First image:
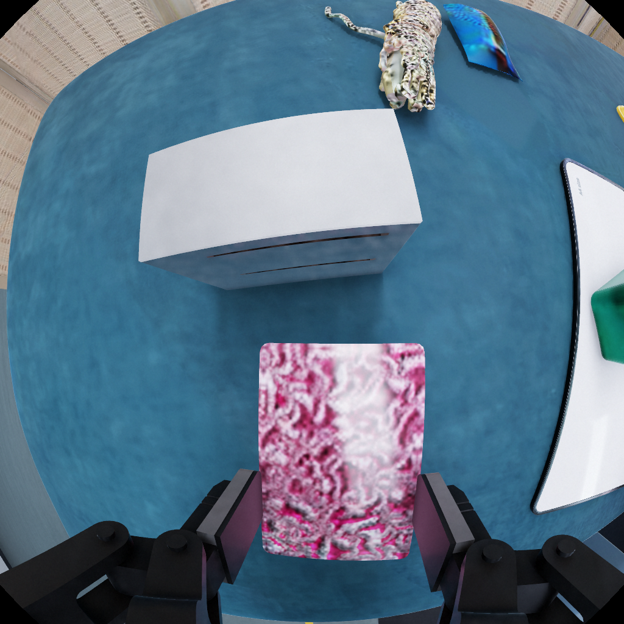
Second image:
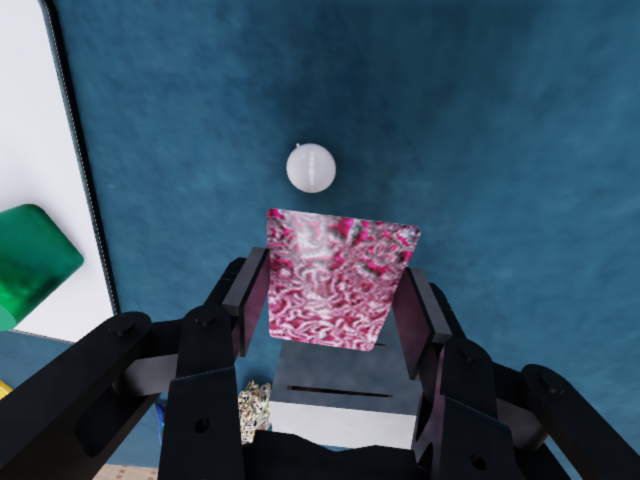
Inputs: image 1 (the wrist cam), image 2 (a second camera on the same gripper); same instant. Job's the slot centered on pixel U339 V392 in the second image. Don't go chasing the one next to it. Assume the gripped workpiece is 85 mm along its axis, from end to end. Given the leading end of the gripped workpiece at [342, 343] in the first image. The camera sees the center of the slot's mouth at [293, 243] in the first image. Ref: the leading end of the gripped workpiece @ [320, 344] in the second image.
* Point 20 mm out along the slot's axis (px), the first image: [299, 304]
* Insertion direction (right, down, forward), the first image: [-0.09, -0.99, 0.06]
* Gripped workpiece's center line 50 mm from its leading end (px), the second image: [332, 283]
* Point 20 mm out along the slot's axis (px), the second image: [341, 371]
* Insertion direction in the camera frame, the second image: [-0.02, 0.85, 0.53]
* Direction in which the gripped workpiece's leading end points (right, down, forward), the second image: [-0.10, 0.77, 0.63]
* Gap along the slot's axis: 34 mm
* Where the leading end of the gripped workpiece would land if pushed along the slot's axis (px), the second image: [319, 380]
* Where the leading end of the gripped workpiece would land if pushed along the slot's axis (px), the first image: [332, 244]

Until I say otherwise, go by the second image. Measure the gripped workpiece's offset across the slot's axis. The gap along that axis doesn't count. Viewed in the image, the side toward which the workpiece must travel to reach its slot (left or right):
Right

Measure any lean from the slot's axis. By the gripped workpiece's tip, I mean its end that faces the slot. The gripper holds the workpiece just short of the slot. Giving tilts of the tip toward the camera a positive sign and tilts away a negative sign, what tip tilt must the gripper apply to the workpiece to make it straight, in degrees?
+7°

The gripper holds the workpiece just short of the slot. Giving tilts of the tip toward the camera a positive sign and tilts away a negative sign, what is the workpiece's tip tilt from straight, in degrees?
-7°

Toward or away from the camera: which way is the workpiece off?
Away from the camera
